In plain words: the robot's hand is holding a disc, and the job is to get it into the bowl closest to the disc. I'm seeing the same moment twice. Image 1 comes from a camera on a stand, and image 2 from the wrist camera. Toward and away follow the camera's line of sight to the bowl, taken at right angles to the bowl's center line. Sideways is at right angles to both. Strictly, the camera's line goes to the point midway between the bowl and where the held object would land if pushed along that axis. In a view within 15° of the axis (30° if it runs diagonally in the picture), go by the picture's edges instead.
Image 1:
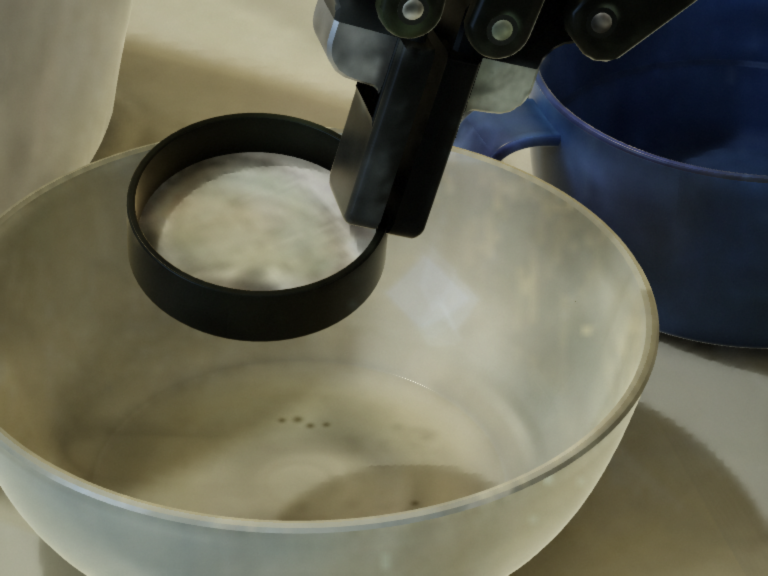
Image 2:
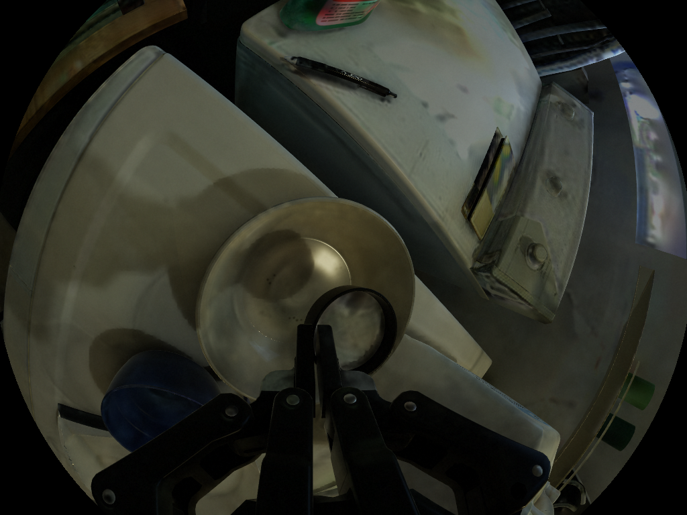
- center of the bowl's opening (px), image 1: [299, 302]
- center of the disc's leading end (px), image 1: [257, 248]
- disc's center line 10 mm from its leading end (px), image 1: [258, 211]
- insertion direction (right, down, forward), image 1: [-0.02, 0.83, 0.55]
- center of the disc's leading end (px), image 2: [346, 329]
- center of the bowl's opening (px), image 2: [322, 322]
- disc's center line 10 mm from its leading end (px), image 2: [355, 335]
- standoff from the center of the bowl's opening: 14.0 mm
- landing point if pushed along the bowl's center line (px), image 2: [335, 318]
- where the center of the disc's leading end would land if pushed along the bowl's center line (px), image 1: [257, 309]

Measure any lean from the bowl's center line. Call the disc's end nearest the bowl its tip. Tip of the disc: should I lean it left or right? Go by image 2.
Right.

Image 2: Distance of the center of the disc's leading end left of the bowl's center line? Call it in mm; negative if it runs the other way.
-7.7

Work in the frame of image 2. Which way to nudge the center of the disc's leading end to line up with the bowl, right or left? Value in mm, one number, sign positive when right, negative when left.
-7.7

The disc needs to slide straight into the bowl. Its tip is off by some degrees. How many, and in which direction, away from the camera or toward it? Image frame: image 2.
10 degrees, away from the camera.
